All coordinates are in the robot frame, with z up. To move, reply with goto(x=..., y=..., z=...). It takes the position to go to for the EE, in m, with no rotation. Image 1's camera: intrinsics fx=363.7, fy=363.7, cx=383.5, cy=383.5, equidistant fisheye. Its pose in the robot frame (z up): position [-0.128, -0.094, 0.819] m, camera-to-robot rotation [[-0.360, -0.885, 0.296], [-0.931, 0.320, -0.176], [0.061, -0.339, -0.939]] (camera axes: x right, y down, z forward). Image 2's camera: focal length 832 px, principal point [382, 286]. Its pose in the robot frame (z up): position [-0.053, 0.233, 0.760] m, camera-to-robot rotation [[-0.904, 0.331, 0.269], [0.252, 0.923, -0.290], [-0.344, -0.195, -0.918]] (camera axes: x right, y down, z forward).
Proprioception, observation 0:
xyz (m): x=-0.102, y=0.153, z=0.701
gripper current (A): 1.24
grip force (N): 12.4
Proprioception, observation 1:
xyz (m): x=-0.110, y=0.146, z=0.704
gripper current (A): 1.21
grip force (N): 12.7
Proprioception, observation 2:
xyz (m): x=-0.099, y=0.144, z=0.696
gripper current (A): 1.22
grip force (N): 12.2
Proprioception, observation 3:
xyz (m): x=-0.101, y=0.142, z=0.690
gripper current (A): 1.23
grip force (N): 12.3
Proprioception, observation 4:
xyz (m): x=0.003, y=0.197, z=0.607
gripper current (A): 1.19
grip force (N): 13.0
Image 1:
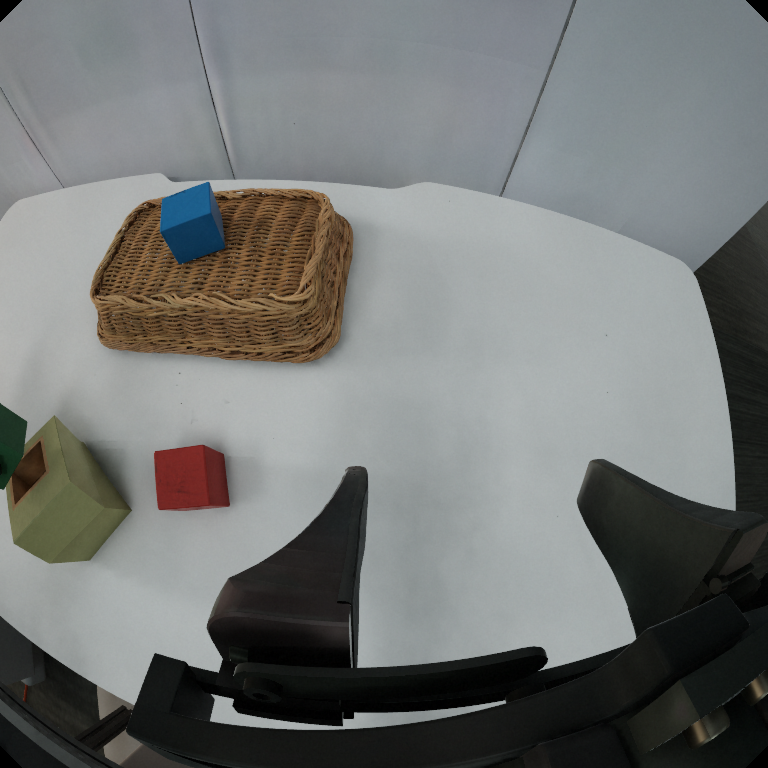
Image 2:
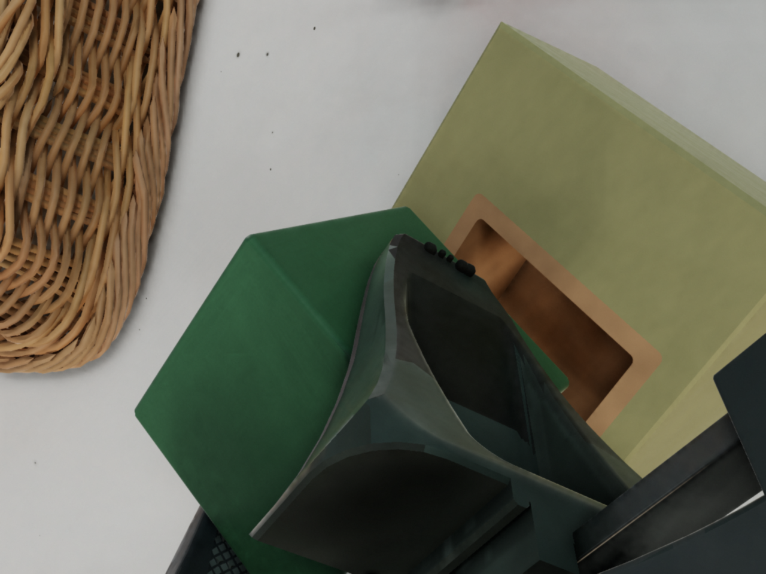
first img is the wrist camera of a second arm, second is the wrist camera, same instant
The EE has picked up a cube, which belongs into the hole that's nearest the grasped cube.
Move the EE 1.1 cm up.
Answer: goto(x=0.003, y=0.197, z=0.618)
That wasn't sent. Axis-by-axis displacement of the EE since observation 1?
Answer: x=0.113, y=0.051, z=-0.097
